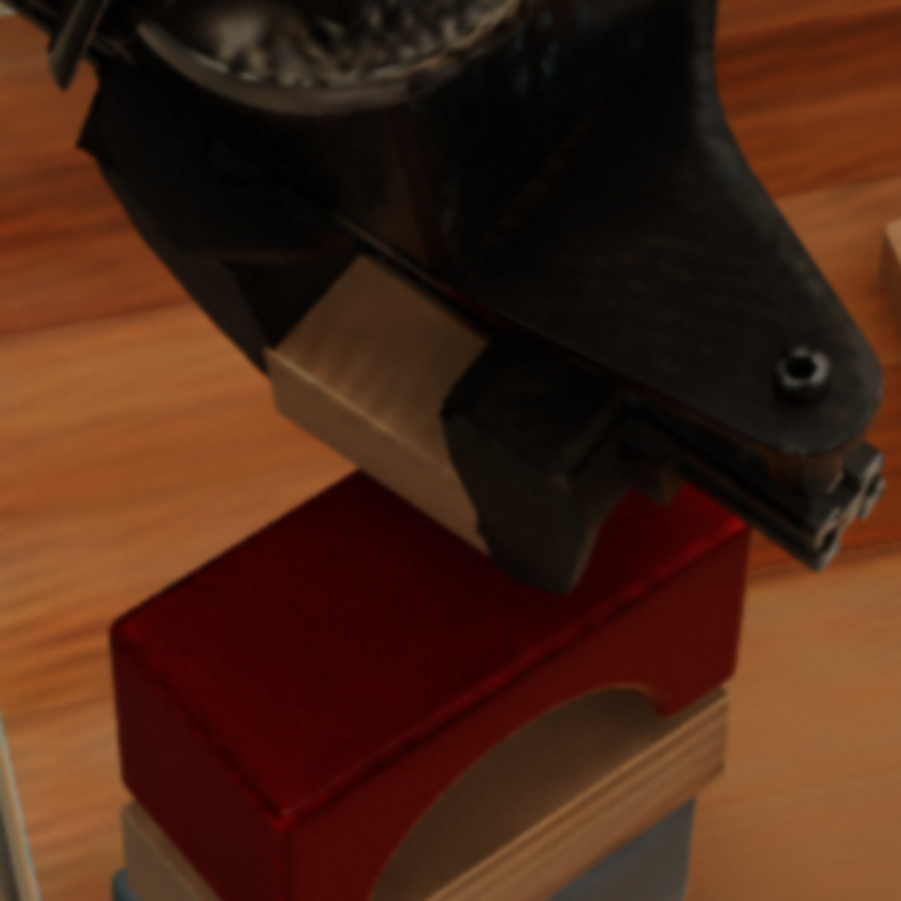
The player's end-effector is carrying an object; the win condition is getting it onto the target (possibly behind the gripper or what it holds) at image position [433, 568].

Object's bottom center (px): [474, 379]
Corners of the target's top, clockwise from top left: [99, 621], [572, 328], [761, 516], [282, 828]
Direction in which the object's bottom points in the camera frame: [0.06, 0.45, 0.89]
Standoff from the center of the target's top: 7.5 mm
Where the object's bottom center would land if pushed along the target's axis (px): [472, 423]

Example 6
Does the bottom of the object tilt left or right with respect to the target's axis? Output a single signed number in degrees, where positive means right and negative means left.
3

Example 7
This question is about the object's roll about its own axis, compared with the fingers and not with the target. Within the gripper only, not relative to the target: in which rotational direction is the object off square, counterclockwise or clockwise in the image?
Counterclockwise

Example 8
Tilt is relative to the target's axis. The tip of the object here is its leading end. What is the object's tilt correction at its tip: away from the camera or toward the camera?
The tip needs 11° toward the camera.

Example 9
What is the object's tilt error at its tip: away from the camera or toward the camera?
The tip is off by 11° away from the camera.

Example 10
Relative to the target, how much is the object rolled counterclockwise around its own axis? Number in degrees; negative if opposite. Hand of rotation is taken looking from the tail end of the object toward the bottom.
14

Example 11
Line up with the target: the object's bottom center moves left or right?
Left

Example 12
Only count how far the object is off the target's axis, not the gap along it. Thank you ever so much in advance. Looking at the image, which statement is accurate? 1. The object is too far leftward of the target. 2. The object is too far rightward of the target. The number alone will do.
2

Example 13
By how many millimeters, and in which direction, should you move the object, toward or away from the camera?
18.3 mm toward the camera

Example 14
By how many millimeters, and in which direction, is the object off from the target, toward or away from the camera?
18.3 mm away from the camera
